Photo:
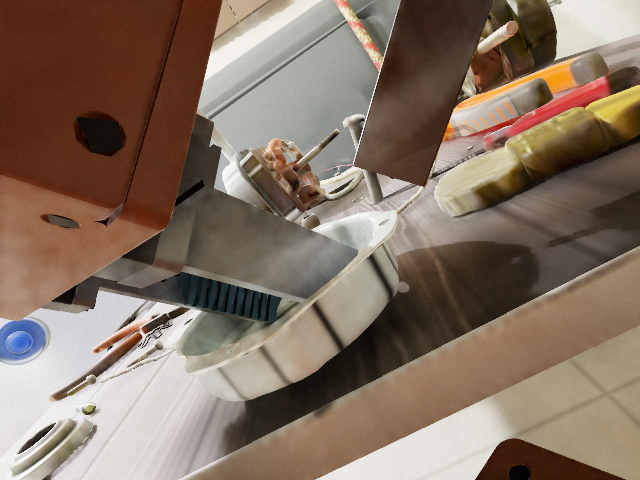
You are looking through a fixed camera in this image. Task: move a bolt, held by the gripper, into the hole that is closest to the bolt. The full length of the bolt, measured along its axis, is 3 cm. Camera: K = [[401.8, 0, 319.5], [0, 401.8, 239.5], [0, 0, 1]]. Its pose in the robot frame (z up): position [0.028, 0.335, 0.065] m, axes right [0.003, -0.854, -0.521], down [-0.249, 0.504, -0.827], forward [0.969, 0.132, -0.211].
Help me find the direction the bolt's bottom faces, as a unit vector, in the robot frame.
[0.04, 0.21, -0.98]
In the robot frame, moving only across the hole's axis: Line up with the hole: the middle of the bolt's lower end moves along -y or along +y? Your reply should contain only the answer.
+y
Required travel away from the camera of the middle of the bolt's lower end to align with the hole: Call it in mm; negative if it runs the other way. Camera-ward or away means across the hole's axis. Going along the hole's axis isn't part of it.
-2.4
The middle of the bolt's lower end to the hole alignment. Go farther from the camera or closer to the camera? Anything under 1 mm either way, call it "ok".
Closer
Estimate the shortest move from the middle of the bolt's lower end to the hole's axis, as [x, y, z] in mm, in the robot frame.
[-2.3, 1.9, 0.0]
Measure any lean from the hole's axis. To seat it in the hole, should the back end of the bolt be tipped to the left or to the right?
left
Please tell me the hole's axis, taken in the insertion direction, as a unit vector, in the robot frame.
[0.00, 0.00, -1.00]
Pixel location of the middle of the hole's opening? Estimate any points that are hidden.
(384, 222)
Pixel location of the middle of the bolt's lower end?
(378, 201)
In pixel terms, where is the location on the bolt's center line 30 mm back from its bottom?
(352, 116)
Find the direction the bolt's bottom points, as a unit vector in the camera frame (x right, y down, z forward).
[0.33, 0.91, 0.27]
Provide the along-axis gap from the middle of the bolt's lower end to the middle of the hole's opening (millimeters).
6.8 mm
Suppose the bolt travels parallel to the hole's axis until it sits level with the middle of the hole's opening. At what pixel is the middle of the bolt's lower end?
(388, 218)
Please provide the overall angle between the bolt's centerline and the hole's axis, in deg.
12°
